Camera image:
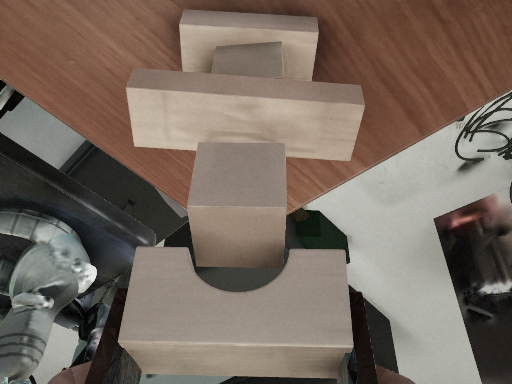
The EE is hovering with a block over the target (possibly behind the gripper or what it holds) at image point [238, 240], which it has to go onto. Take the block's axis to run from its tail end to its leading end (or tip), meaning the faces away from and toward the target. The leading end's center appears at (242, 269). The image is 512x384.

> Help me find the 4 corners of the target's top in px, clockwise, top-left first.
(185, 205), (287, 207), (284, 270), (195, 268)

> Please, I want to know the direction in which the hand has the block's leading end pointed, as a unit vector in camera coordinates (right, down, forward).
[0.03, -0.81, 0.58]

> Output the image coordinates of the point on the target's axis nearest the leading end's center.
(237, 253)

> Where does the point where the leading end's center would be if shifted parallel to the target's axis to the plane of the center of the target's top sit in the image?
(243, 256)

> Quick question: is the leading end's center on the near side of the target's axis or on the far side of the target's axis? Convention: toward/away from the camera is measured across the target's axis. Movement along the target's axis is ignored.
Far side

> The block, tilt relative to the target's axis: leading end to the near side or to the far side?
Near side

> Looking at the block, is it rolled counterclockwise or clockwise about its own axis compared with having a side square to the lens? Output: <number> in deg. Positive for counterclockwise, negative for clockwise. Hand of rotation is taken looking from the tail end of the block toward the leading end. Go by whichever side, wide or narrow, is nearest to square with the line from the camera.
4.3

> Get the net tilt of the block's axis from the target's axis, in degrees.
8.9 degrees
